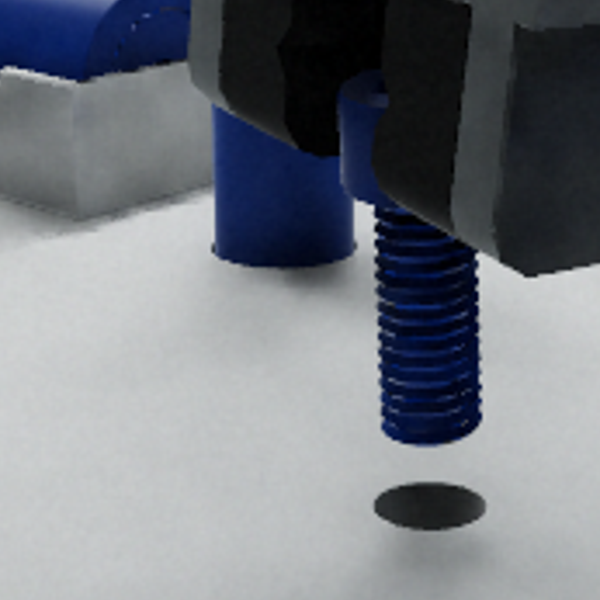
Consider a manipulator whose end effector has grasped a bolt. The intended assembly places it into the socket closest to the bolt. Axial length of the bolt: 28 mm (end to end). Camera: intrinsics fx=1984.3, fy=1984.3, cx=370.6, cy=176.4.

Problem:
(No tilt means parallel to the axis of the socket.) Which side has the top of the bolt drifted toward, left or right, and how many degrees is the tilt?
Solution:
Left, 2°
